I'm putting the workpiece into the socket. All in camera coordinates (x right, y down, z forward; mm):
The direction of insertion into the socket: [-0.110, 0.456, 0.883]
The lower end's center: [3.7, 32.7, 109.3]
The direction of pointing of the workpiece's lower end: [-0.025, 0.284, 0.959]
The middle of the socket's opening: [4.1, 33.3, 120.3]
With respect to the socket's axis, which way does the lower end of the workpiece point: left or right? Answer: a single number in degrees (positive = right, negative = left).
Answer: 5
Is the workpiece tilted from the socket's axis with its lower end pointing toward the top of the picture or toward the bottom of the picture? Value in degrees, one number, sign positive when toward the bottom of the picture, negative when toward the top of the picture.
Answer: -11
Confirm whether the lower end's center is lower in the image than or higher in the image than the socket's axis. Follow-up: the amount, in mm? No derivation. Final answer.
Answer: Lower, 5 mm
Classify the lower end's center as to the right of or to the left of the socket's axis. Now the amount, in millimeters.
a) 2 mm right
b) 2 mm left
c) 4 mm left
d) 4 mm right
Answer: b
